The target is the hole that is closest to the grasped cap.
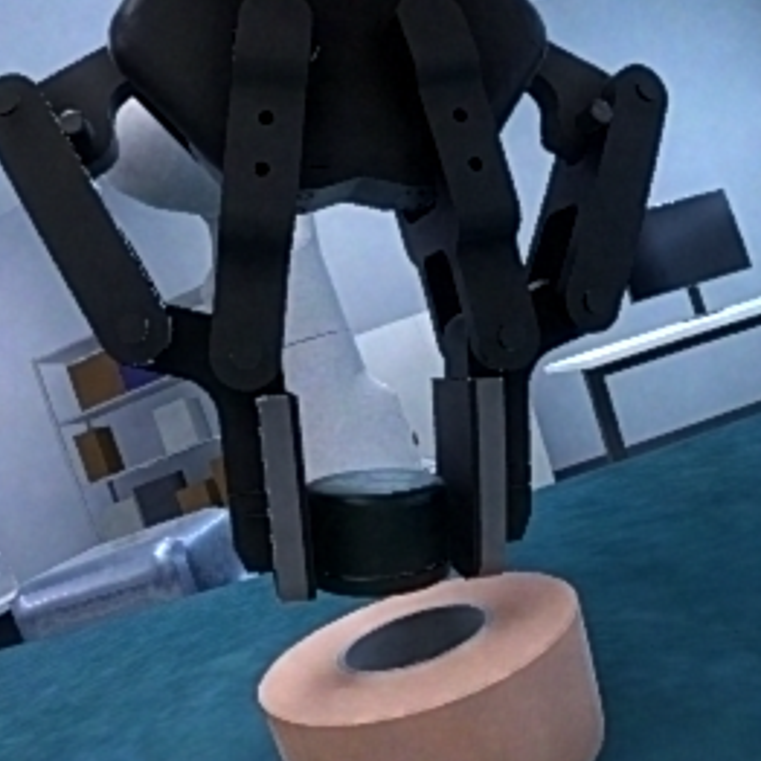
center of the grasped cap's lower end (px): (378, 572)
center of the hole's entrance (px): (414, 636)
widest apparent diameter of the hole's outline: 149 px
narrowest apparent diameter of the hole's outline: 49 px
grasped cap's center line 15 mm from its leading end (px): (374, 500)
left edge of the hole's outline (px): (343, 658)
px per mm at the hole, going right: 4.7
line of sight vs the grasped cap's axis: 71°
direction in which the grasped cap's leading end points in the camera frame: [0.10, 0.97, 0.23]
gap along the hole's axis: 16 mm
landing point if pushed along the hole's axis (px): (401, 642)
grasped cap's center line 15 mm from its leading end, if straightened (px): (354, 502)
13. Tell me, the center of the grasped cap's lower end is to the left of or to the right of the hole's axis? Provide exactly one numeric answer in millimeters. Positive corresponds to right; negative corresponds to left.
-3
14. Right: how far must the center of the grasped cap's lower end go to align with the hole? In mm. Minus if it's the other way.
+3
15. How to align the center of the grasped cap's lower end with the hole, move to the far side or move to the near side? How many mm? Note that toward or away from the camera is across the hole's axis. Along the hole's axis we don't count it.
far side, 1 mm
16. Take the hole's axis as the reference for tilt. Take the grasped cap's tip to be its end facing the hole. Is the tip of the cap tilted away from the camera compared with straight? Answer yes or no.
yes
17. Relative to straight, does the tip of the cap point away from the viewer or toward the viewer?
away
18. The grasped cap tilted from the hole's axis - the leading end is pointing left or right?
left
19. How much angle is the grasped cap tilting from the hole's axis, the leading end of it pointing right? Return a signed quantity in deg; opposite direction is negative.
-15
